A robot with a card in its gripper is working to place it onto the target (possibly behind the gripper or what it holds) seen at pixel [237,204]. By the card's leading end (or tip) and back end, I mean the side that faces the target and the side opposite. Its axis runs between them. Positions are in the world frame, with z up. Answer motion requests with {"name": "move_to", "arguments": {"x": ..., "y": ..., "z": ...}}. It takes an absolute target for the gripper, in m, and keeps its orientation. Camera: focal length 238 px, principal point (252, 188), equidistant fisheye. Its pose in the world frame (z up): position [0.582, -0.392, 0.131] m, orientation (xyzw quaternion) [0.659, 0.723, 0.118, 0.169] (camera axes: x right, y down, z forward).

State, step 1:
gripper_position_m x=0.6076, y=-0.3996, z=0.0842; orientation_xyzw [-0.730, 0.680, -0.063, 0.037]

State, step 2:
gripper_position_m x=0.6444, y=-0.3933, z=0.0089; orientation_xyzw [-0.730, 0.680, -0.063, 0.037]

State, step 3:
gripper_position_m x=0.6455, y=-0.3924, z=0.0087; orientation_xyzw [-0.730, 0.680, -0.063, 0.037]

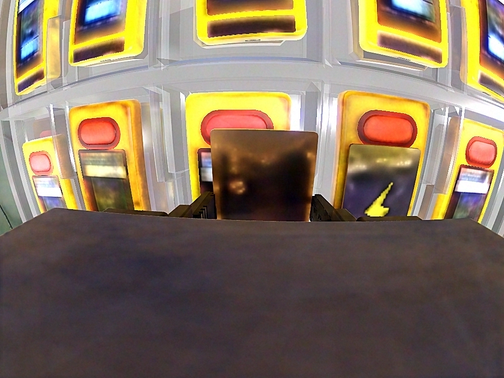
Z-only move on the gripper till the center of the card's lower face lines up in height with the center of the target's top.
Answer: {"name": "move_to", "arguments": {"x": 0.6455, "y": -0.3924, "z": 0.0034}}
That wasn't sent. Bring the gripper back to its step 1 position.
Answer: {"name": "move_to", "arguments": {"x": 0.6076, "y": -0.3996, "z": 0.0842}}
